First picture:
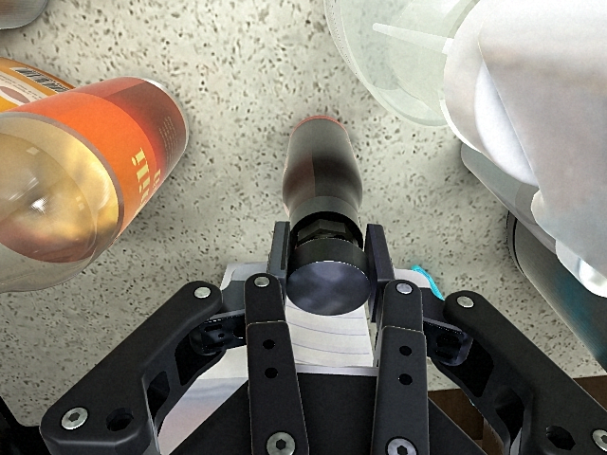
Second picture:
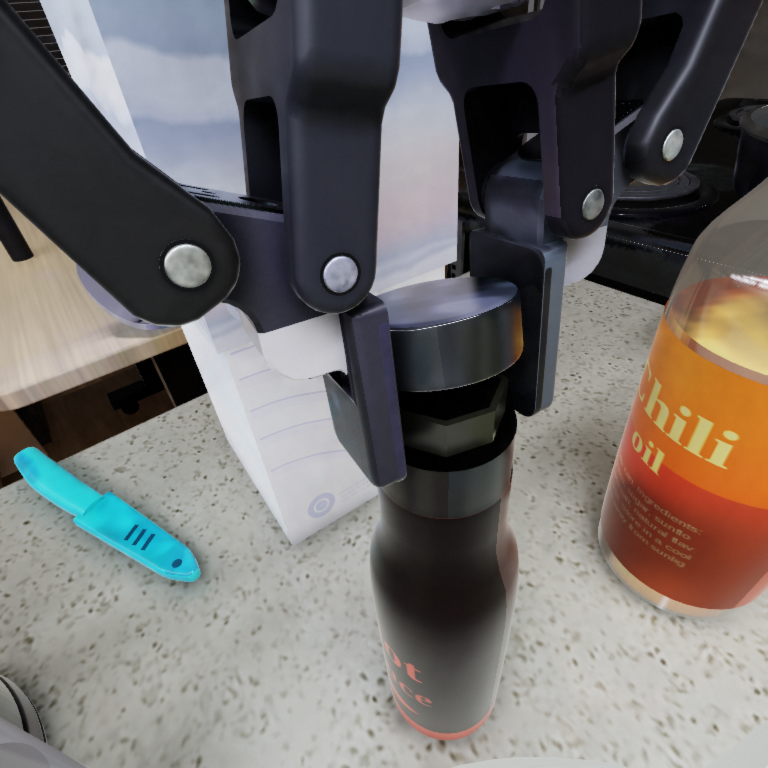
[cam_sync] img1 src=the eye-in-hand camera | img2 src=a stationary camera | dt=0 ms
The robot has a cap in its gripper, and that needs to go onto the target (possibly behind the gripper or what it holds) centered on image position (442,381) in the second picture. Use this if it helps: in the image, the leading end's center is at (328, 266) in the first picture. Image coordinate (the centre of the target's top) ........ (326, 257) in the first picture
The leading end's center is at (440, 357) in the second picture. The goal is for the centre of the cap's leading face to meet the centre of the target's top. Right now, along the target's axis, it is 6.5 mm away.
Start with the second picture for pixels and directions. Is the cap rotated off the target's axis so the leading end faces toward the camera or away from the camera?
toward

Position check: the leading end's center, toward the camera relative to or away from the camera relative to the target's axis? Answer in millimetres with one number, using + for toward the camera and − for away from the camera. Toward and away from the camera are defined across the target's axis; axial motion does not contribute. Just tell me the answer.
0

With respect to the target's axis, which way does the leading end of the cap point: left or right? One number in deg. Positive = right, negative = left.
+7

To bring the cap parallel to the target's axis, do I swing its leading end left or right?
left

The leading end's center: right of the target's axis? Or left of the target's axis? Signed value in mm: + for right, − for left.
0

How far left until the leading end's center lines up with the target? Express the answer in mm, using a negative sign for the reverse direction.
0
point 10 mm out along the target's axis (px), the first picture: (327, 271)
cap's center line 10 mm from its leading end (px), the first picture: (328, 286)
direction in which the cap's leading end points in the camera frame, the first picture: [0.04, -0.67, 0.74]
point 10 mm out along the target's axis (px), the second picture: (442, 342)
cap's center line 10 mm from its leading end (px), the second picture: (433, 310)
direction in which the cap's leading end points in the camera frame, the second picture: [0.18, 0.90, 0.40]
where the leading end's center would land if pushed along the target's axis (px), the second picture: (440, 382)
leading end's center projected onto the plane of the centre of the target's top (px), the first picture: (327, 257)
